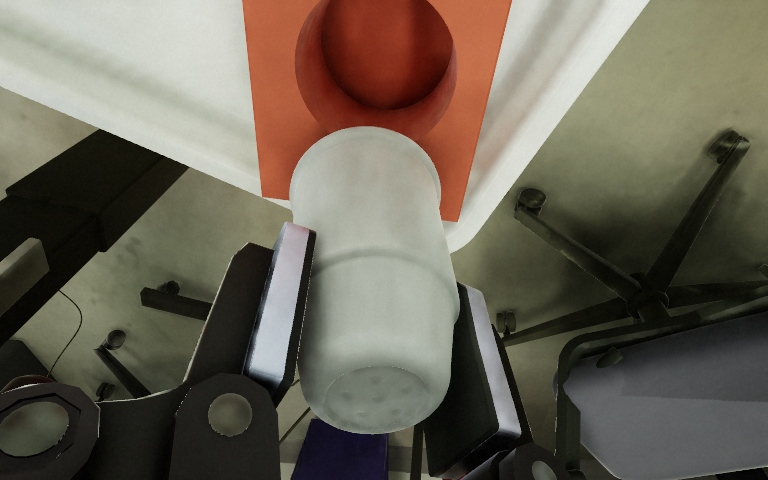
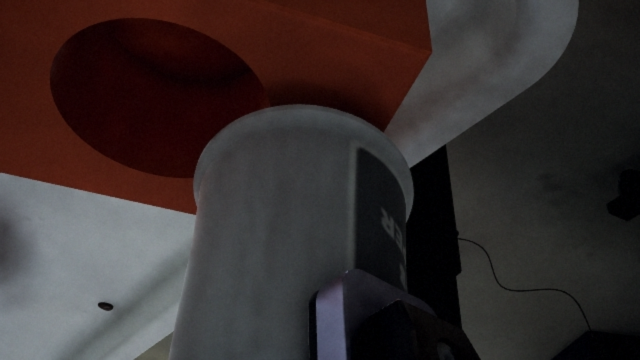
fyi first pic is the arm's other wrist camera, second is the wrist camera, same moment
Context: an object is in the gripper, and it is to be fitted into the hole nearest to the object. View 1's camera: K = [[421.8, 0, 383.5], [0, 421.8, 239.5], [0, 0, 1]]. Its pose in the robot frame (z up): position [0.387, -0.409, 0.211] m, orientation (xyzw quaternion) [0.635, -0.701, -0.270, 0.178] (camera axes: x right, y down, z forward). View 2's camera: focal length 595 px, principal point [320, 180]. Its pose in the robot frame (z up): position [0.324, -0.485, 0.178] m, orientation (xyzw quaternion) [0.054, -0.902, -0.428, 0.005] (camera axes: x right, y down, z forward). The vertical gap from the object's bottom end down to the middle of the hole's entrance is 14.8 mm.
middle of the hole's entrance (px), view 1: [375, 74]
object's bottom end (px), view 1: [365, 197]
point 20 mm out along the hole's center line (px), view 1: [366, 97]
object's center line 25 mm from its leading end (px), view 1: [368, 243]
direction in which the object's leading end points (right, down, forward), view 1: [-0.06, -0.58, 0.81]
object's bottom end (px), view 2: [303, 192]
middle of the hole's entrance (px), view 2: [163, 109]
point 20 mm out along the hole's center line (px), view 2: [142, 178]
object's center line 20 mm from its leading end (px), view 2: [298, 262]
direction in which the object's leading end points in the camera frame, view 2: [0.03, -0.66, 0.75]
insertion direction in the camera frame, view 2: [0.04, -0.77, 0.63]
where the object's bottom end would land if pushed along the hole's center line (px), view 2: [307, 141]
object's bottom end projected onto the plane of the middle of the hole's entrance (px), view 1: [371, 174]
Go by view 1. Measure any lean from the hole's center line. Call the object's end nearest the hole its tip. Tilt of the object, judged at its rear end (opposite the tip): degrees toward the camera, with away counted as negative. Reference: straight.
4°
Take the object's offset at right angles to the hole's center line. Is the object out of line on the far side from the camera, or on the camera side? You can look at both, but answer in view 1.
On the far side from the camera, 32 mm.
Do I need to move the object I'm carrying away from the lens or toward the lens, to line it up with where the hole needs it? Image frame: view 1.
I need to move it toward the lens.
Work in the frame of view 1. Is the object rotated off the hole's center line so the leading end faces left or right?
left
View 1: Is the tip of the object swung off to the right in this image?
No.
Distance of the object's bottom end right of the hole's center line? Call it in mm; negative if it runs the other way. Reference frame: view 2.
33
